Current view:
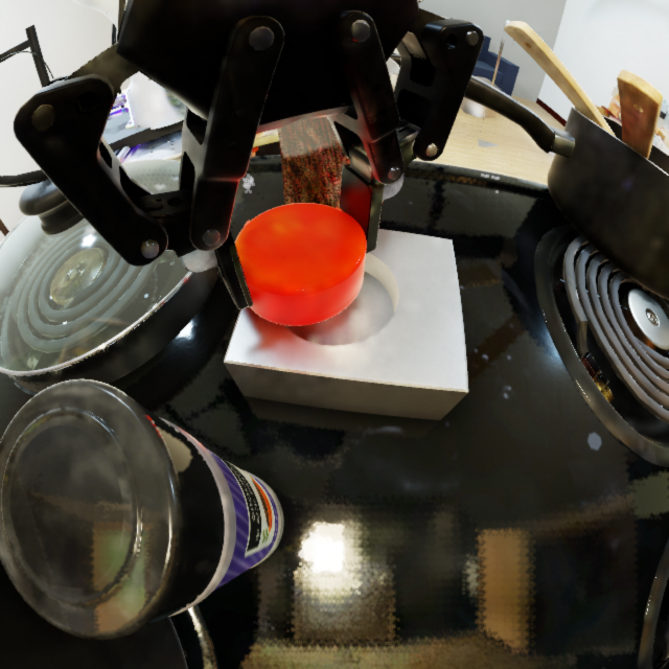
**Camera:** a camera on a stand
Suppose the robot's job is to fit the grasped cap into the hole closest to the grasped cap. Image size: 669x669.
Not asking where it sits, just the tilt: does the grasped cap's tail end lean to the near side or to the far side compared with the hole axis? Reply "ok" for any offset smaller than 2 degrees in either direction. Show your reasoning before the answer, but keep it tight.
If it were straight, the grasped cap would be seen about 42° from end-on
It's seen about 42° from end-on
Its tail end leans 42 - 42 = 0°
=> ok
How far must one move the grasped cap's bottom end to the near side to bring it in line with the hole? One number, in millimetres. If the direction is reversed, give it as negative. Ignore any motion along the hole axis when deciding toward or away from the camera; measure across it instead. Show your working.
Bottom at [302, 276], hole at [336, 289]
Gap along the axis ≈ 0.9 mm
Pushed straight in, it lands at [302, 277]
Its miss has a component of 13.0 px to the far side
Scale that way ≈ 1.69 px/mm
Offset = 13.0 / 1.69 = 7.7 mm
=> 7.7
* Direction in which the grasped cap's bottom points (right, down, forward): [-0.01, 0.53, 0.85]
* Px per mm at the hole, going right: 2.2
